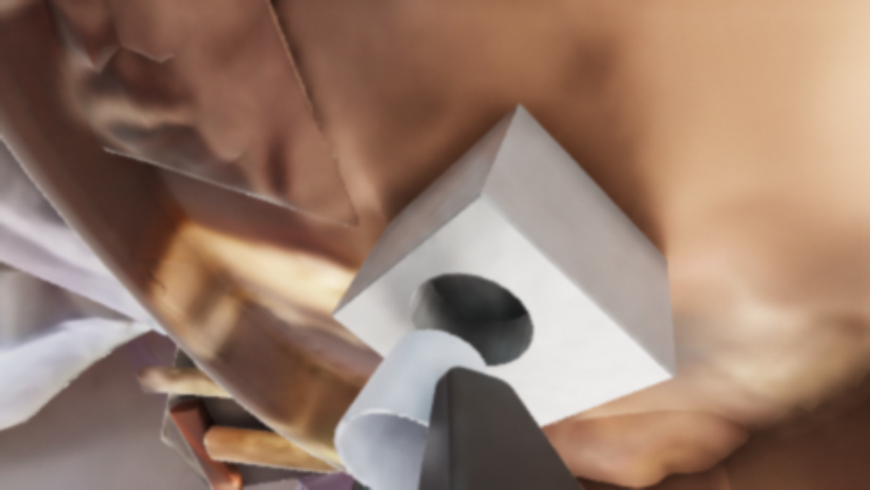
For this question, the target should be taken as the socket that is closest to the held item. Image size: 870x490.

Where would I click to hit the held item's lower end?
(439, 368)
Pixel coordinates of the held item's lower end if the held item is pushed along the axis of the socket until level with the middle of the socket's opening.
(447, 347)
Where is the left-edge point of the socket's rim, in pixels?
(410, 301)
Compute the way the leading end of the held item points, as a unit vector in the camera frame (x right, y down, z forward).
[0.29, -0.51, 0.81]
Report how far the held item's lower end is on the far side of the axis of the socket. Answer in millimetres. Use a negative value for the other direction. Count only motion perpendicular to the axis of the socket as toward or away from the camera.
8
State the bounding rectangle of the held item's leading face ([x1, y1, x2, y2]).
[390, 327, 490, 406]
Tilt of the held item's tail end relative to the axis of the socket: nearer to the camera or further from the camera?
nearer
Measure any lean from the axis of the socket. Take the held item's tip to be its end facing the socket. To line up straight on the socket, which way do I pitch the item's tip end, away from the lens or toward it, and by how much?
Toward the lens, 5°
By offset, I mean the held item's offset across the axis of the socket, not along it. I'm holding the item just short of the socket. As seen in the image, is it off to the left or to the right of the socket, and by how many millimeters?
To the left, 2 mm
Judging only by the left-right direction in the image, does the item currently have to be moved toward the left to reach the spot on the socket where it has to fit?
No
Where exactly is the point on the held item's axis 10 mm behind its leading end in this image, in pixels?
(422, 412)
